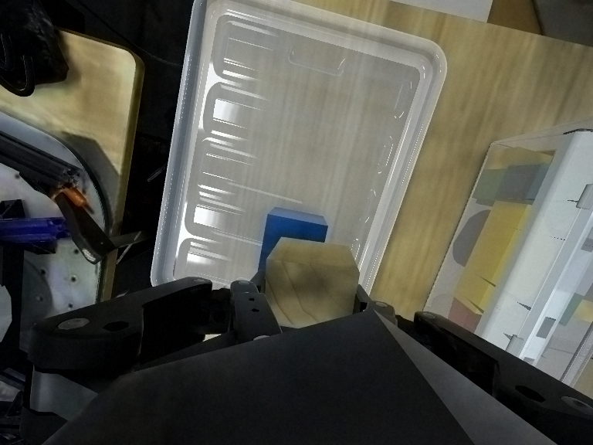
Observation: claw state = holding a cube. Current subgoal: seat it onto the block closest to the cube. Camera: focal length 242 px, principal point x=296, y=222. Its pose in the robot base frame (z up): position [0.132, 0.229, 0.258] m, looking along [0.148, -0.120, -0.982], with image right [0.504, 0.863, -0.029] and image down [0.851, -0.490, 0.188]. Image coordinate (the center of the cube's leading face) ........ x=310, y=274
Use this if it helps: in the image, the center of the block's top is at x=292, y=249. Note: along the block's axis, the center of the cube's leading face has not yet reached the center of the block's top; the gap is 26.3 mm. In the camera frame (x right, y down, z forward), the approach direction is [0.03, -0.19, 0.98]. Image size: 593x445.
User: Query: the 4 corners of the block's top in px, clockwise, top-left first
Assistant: x=267, y=213, x=328, y=225, x=315, y=283, x=257, y=271
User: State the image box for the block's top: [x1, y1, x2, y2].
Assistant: [257, 213, 328, 283]
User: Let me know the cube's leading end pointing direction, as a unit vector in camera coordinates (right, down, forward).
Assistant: [0.10, -0.18, 0.98]
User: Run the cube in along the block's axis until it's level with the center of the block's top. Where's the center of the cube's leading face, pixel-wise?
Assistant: x=309, y=262
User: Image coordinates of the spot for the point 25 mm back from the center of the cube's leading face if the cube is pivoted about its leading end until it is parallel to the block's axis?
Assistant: x=311, y=289
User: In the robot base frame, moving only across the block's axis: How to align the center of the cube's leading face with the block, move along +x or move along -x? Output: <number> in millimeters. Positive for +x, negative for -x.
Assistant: -17
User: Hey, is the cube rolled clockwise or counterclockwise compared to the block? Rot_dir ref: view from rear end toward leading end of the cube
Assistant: Counterclockwise
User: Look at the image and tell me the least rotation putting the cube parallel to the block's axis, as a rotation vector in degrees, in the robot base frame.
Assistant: [-3, 2, 0]
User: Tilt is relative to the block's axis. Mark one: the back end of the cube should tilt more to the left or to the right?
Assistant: right
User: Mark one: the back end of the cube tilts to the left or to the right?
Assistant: left
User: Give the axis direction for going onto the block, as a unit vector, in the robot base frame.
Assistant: [0.00, 0.00, -1.00]
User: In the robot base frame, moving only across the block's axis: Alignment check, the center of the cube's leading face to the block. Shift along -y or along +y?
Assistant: -y
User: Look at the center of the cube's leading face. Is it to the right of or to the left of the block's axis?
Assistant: Right
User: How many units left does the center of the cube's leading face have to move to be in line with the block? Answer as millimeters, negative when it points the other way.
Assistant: 15
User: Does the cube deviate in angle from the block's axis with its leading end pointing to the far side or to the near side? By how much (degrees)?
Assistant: Far side, 0.4 degrees
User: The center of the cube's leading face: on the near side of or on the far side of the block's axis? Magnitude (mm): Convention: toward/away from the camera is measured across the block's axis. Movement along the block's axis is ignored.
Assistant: Far side, 11 mm
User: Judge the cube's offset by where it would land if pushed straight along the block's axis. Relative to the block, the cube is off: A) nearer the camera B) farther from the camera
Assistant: B
